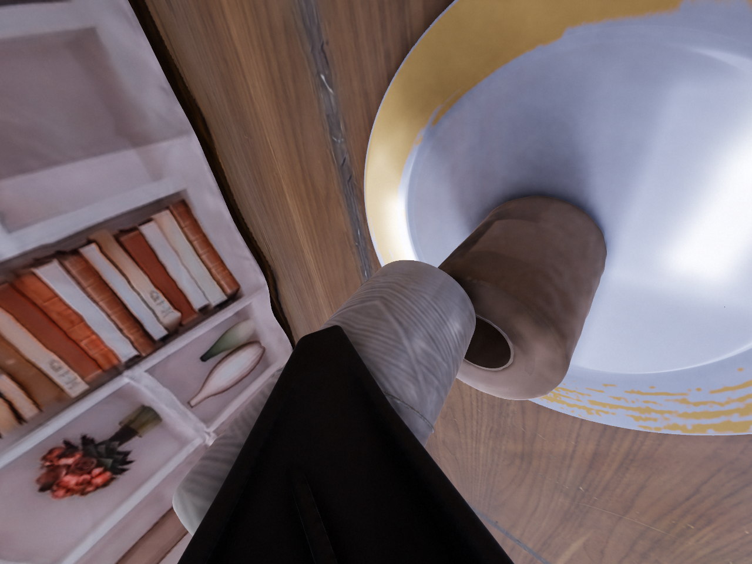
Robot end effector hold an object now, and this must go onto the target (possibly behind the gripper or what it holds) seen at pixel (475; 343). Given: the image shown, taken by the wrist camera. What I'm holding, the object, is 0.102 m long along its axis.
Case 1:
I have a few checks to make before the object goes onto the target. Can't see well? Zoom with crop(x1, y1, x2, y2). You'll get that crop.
crop(310, 90, 680, 460)
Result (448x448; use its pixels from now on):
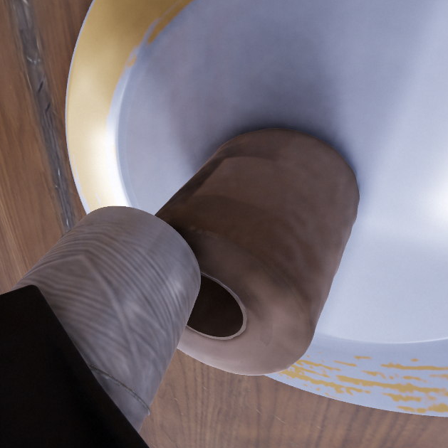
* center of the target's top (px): (200, 307)
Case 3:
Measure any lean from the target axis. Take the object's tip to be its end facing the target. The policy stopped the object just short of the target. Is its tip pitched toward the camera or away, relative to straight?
Its tip is pitched away from the camera.
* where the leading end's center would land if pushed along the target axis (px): (145, 248)
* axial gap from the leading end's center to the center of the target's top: 6.5 mm
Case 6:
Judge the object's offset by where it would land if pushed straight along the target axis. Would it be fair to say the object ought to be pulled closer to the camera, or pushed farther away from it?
pushed
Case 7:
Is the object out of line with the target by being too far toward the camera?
Yes
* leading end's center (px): (136, 258)
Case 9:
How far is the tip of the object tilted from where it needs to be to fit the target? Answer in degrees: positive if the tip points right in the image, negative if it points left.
-6°
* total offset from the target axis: 29.9 mm
